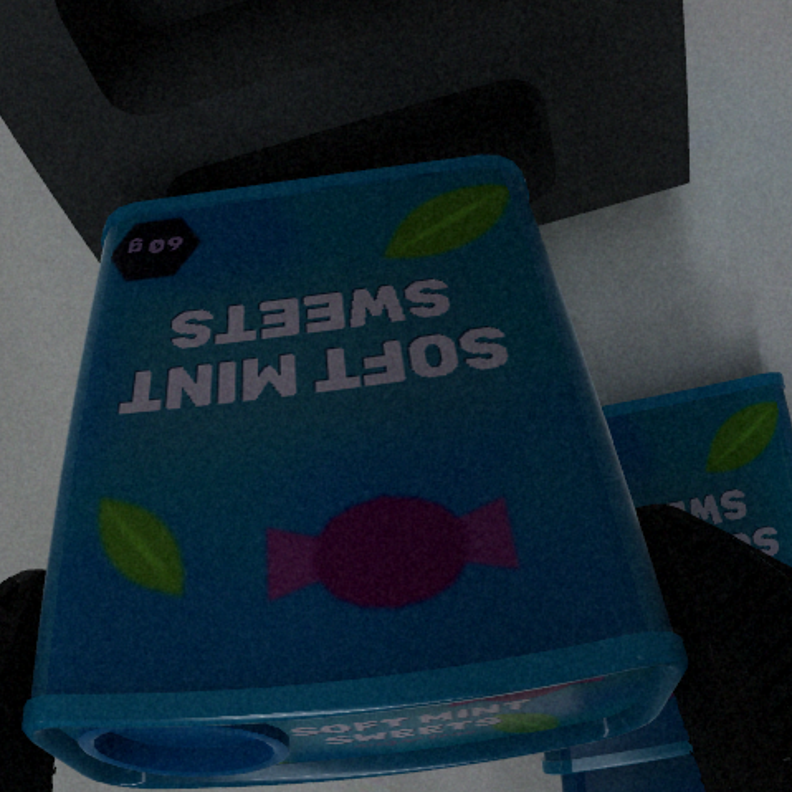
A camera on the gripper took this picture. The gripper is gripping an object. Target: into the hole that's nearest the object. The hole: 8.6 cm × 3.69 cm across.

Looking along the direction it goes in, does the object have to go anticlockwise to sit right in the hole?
Yes
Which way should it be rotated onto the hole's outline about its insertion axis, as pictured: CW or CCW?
CCW
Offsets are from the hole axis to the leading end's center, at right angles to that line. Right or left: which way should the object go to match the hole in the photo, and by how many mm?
Right, 11.3 mm
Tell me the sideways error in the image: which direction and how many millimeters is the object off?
Left, 11.3 mm
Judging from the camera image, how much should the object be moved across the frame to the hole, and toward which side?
11.3 mm toward the right
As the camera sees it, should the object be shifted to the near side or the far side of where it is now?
the far side
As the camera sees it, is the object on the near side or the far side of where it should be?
the near side
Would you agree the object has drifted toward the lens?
Yes
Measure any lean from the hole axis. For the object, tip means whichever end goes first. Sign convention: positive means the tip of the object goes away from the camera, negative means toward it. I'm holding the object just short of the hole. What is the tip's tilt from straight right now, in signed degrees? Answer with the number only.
3.5
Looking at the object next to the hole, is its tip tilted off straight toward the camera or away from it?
Its tip is tilted off away from the camera.
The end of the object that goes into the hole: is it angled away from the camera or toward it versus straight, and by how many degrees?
Away from the camera, 3.5°
